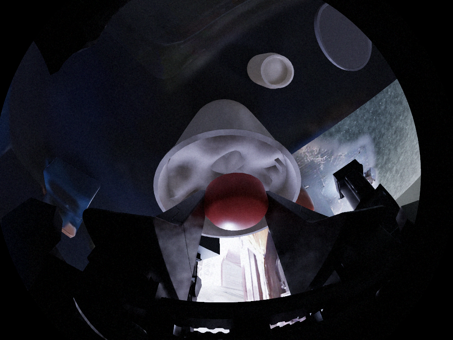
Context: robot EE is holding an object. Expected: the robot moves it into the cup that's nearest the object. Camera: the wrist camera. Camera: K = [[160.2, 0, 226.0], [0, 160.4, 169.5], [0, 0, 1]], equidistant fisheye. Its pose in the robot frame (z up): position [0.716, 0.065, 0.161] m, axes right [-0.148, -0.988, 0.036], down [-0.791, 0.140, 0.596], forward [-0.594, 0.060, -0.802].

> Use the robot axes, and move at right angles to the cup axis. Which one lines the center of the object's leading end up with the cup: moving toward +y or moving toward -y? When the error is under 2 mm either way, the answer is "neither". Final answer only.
+y
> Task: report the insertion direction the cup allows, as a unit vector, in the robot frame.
[0.00, 0.00, -1.00]
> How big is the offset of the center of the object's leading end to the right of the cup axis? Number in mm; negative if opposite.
5
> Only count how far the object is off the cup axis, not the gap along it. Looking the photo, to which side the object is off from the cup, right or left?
Right
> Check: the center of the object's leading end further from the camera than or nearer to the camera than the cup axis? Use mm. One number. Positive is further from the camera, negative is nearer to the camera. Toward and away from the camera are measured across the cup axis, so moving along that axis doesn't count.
-8
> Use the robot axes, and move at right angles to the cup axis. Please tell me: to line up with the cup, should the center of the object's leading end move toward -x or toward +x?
-x
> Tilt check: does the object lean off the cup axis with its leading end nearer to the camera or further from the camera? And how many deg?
nearer, 1 deg
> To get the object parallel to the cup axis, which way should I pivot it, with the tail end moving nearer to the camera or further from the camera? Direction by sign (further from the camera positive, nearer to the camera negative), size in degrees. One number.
-1
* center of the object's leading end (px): (235, 196)
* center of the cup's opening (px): (228, 201)
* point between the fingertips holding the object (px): (231, 197)
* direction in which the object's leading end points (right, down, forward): [-0.03, -0.61, 0.79]
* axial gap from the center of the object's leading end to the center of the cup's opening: 4 mm
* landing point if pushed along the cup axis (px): (234, 192)
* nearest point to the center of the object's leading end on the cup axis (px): (228, 204)
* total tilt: 1 deg
